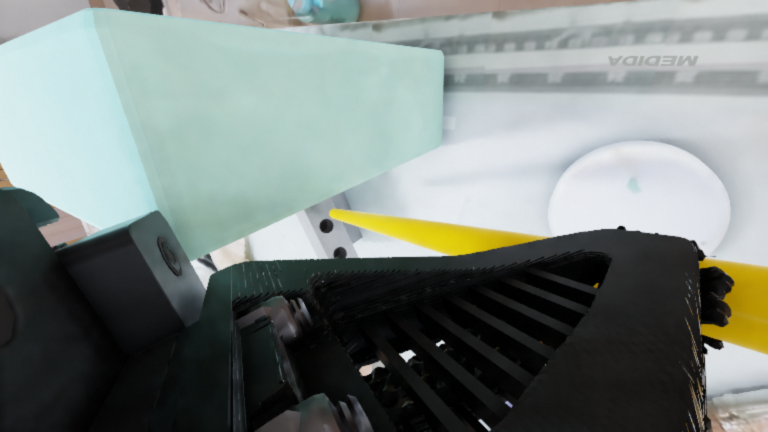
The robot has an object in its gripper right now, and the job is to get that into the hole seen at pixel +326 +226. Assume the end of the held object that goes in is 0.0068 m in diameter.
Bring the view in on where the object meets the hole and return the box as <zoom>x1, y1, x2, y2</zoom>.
<zoom>290, 150, 390, 250</zoom>
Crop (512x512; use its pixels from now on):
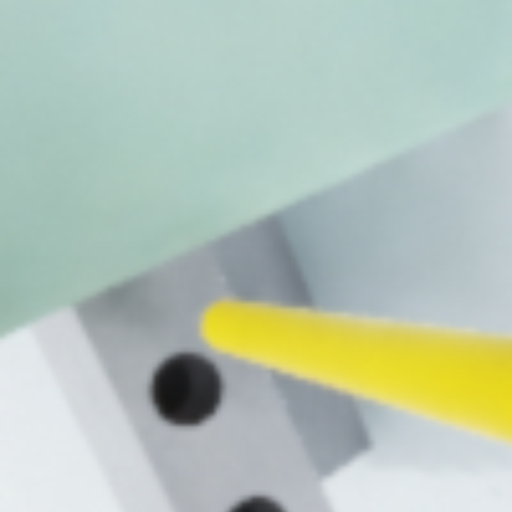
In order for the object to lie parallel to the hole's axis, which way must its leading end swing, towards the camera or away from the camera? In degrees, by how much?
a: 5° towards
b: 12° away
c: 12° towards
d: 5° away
d
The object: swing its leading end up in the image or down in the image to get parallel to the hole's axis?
Down
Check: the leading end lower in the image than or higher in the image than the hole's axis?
Higher
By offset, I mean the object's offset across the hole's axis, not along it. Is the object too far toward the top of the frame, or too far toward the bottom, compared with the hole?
Too far toward the top
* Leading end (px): (226, 325)
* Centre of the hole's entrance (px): (187, 389)
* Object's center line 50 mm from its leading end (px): (423, 369)
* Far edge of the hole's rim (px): (222, 393)
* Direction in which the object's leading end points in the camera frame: [-0.51, -0.09, 0.86]
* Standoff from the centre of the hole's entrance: 16.3 mm
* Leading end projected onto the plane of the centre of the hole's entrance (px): (188, 323)
